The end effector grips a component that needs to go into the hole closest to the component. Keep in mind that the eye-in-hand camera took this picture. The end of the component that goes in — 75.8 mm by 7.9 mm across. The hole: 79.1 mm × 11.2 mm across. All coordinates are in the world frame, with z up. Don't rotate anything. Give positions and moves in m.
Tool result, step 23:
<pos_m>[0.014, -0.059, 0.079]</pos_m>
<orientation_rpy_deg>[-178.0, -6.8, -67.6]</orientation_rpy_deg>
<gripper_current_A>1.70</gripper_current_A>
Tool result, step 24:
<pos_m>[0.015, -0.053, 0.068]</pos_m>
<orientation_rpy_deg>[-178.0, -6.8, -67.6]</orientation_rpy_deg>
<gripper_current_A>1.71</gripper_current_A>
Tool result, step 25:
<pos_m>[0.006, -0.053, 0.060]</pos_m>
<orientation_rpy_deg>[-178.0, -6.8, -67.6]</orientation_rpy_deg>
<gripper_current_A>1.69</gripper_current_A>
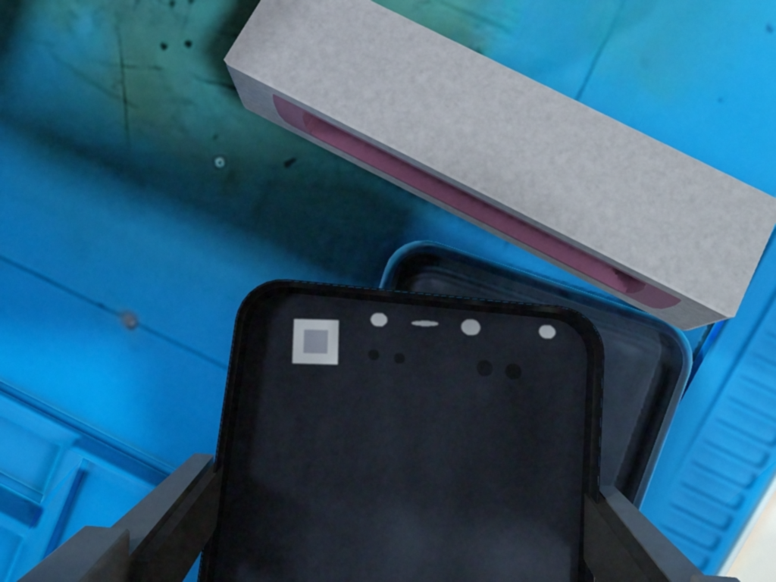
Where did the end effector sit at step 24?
[0.015, -0.053, 0.068]
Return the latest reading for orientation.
[-178.0, -6.8, -67.6]
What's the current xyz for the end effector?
[0.006, -0.053, 0.060]
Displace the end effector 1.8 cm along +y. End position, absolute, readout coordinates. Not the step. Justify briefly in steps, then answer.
Now at [0.006, -0.053, 0.060]
Move by [0.000, 0.018, 0.000]
x: 0.006 + 0.000 = 0.006
y: -0.053 + 0.018 = -0.035
z: 0.060 + 0.000 = 0.060
Final answer: [0.006, -0.035, 0.060]
